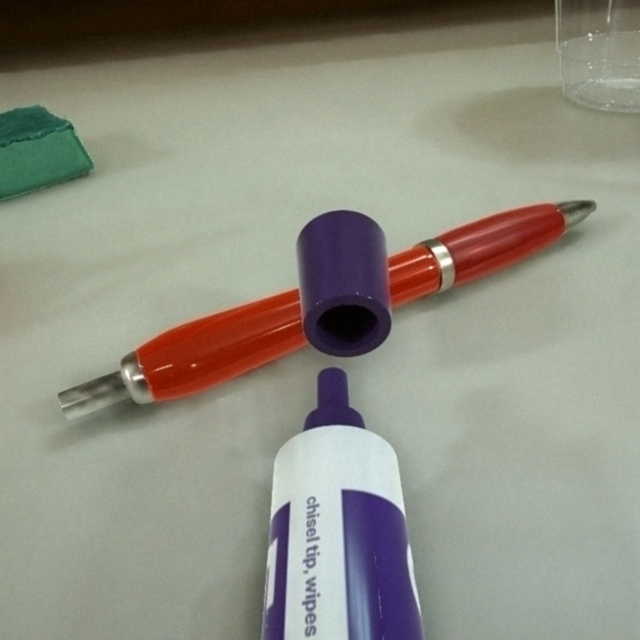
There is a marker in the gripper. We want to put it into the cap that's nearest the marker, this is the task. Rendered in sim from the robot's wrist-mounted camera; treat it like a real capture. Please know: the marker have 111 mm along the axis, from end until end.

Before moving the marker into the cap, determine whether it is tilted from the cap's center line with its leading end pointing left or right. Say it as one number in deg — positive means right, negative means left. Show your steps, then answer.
Leading end at (331, 370)
30 mm back along its center line: (338, 538)
If it were straight, that would be at (339, 550)
The difference has a component of 0.2 px left
At about 8.07 px/mm, that's 0.2 / 8.07 = 0.0 mm
Its back end leans asin(0.0 / 30) = 0° that way
So: 0
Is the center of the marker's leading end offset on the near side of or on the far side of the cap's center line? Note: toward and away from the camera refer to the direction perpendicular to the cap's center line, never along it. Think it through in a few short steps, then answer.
Leading end at (331, 370), cap at (347, 328)
Gap along the axis ≈ 7.8 mm
Pushed straight in, it lands at (330, 337)
Its miss has a component of 7.6 px to the far side
Scale that way ≈ 4.02 px/mm
Offset = 7.6 / 4.02 = 1.9 mm
So: Far side
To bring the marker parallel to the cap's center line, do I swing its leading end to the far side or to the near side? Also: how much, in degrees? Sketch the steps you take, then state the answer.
If it were straight, the marker would be seen about 49° from end-on
It's seen about 43° from end-on
Its back end leans 49 - 43 = 6° to the near side, so its leading end points to the far side
So: 6 deg to the near side
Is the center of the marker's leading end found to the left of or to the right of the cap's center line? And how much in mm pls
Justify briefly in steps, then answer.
Leading end at (331, 370), cap at (347, 328)
Gap along the axis ≈ 7.8 mm
Pushed straight in, it lands at (330, 337)
Its miss has a component of 17.4 px left
Scale that way ≈ 5.68 px/mm
Offset = 17.4 / 5.68 = 3.1 mm
So: 3.1 mm left
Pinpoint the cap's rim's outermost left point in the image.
(315, 330)
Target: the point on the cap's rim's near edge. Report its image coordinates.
(346, 304)
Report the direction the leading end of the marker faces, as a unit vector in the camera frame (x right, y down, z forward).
[-0.01, -0.61, 0.79]
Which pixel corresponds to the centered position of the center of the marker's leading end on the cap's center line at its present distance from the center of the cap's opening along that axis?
(349, 361)
